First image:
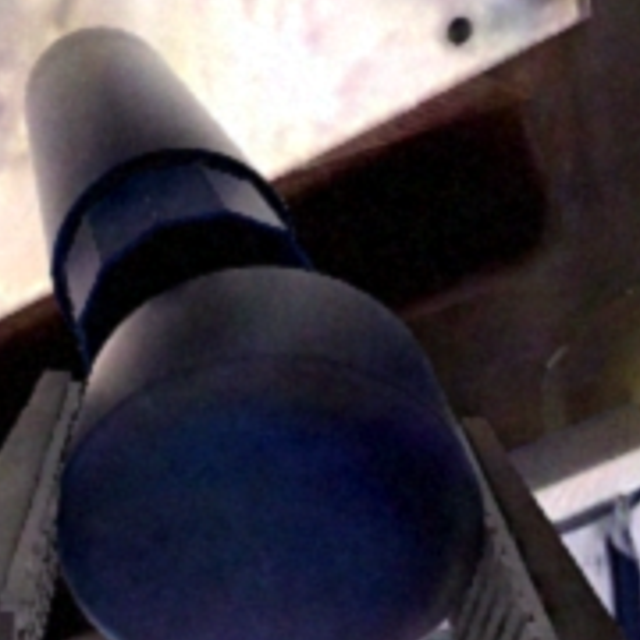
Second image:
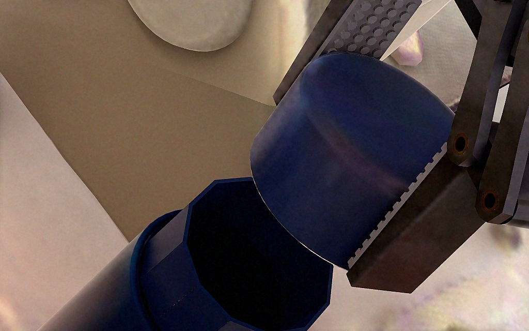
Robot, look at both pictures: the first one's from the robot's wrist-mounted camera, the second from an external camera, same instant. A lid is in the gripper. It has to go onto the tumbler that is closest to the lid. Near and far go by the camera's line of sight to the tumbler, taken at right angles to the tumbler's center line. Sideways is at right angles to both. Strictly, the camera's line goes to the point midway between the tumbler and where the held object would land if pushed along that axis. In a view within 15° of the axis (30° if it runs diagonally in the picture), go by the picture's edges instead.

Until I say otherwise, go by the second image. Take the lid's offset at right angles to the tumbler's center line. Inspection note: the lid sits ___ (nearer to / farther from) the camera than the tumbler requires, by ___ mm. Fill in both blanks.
Farther from, 2.9 mm
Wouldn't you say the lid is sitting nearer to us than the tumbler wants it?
No
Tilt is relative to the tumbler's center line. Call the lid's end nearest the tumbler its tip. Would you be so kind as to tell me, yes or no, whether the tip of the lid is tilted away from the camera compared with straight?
No
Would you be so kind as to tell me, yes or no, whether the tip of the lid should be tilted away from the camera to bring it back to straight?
Yes
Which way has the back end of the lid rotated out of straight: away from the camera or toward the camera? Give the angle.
Away from the camera, 11°
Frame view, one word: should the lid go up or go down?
up
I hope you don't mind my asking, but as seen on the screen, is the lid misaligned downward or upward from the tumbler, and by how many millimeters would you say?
Downward, 2.1 mm
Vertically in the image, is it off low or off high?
Low
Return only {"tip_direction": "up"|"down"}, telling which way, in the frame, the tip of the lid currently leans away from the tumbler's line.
{"tip_direction": "down"}
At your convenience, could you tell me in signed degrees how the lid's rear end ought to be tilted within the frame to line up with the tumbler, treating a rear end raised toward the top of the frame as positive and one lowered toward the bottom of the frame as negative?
-11°
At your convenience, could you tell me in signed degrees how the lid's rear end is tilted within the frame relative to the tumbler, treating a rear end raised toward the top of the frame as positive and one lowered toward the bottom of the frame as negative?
+11°
